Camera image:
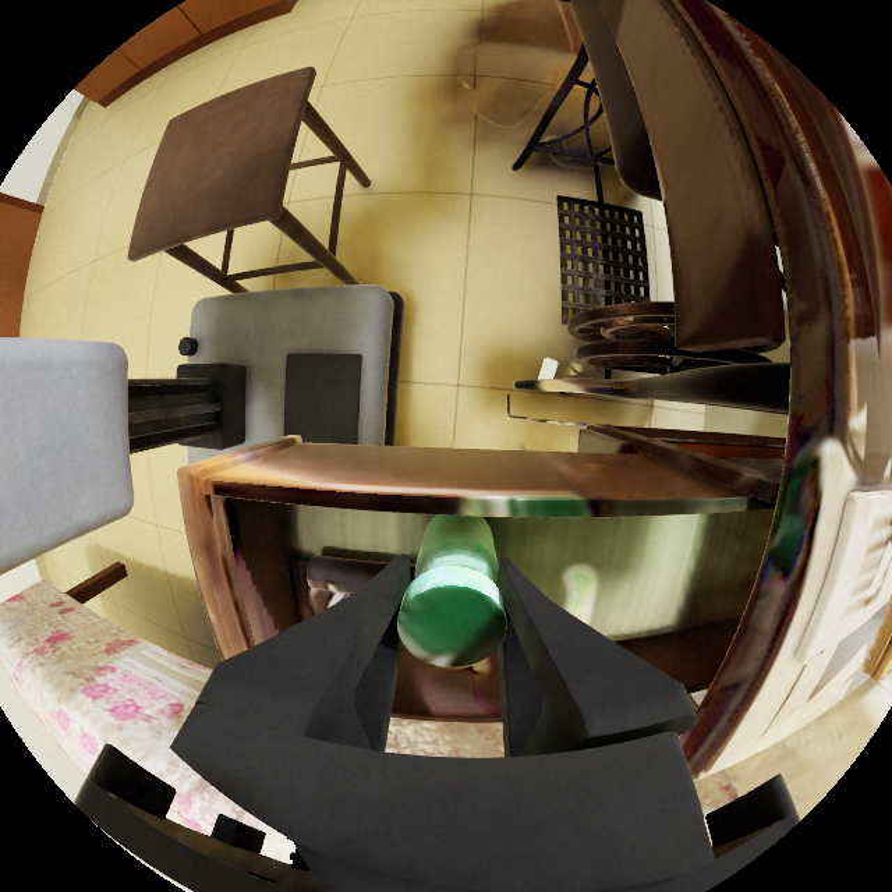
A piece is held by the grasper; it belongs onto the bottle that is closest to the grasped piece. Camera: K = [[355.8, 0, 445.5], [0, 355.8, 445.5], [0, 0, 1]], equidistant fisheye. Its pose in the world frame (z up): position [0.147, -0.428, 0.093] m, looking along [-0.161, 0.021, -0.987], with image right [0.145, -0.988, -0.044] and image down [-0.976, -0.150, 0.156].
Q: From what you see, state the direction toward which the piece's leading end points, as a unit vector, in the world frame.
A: [0.00, 0.01, -1.00]
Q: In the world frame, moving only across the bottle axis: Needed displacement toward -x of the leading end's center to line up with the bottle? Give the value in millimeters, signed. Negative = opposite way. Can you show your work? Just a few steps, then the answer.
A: Move to the right ≈ 1.0 mm, along [0.12, -0.99, 0.00]
Move away from the viewer ≈ 2.1 mm, along [-0.99, -0.12, 0.00]
x: 1.0 × 0.12 + 2.1 × -0.99 = -2.0 mm
Final answer: 2.0
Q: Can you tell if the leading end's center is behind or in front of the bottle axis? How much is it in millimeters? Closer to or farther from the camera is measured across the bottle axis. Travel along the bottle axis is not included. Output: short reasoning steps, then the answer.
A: Leading end at [452, 608], bottle at [456, 596]
Gap along the axis ≈ 9.4 mm
Pushed straight on, it lands at [453, 591]
Its miss has a component of 5.4 px toward the viewer
Scale that way ≈ 2.58 px/mm
Offset = 5.4 / 2.58 = 2.1 mm
Final answer: In front, 2.1 mm
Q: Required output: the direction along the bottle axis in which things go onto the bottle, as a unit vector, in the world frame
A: [0.00, 0.00, -1.00]
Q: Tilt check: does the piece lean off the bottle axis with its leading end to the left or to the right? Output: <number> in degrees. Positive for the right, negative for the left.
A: -1
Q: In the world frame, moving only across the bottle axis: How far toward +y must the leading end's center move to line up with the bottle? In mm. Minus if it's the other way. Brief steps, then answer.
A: Move to the right ≈ 1.0 mm, along [0.12, -0.99, 0.00]
Move away from the viewer ≈ 2.1 mm, along [-0.99, -0.12, 0.00]
y: 1.0 × -0.99 + 2.1 × -0.12 = -1.2 mm
Final answer: -1.2
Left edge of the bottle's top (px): [416, 594]
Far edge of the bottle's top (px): [454, 627]
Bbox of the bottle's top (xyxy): [417, 563, 495, 626]
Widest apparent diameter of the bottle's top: 78 px
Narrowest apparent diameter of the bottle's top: 63 px
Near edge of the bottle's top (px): [457, 562]
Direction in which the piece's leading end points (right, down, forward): [0.03, -0.15, 0.99]
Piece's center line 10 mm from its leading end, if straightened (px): [451, 628]
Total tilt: 1°
